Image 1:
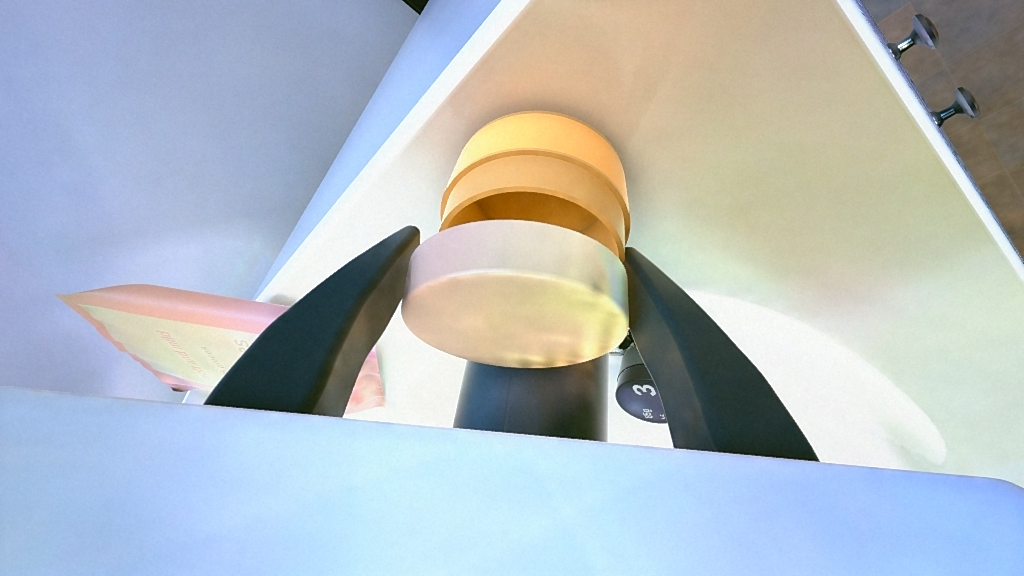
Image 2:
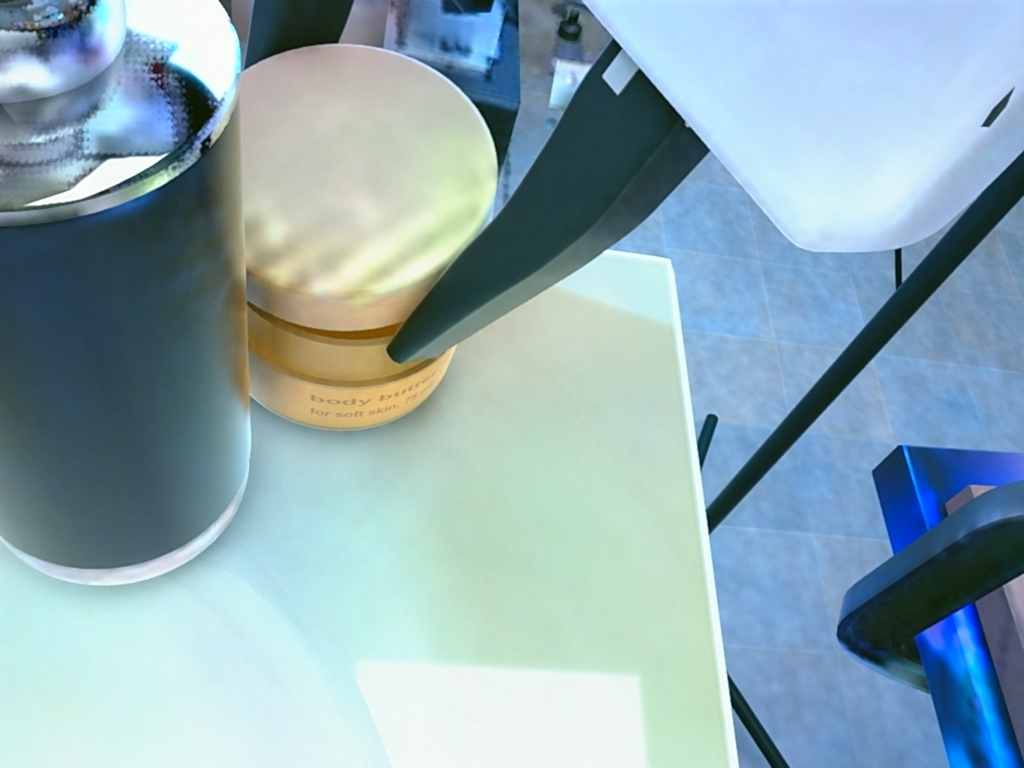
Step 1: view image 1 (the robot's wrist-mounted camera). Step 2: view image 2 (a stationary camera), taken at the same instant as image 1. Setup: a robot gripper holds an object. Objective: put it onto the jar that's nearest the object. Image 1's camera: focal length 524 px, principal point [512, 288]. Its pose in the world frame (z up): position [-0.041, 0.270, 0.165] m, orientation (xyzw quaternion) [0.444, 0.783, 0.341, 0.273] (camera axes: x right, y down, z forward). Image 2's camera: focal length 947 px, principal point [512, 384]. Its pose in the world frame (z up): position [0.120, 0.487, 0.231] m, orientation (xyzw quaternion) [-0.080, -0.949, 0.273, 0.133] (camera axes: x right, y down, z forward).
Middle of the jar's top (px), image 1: [529, 259]
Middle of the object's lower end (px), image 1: [517, 282]
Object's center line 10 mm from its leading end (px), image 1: [515, 309]
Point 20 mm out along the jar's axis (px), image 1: [522, 304]
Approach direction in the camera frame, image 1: [0.12, -0.78, 0.62]
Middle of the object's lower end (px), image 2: [347, 203]
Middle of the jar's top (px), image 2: [348, 242]
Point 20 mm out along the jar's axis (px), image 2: [354, 187]
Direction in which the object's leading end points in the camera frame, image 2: [-0.11, 0.41, 0.90]
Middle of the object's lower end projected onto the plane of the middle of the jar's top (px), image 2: [344, 234]
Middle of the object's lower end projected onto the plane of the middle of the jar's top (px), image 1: [521, 256]
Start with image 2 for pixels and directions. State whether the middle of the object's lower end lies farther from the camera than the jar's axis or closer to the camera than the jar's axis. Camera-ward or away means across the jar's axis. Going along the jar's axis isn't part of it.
Farther
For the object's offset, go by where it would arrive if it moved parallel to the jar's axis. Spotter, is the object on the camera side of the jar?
No
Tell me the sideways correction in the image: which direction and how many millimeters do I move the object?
Right, 1 mm
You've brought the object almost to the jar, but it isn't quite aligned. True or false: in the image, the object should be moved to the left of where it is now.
False
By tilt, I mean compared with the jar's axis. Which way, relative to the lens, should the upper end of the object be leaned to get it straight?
Away from the lens
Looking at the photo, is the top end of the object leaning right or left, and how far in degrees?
Left, 6°
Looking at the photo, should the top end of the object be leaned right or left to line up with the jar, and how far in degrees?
Right, 6°
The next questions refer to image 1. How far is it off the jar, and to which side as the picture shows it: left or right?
3 mm to the left
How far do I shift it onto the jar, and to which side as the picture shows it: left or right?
3 mm to the right
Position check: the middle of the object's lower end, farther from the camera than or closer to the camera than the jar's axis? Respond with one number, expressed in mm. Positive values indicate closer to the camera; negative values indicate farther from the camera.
1
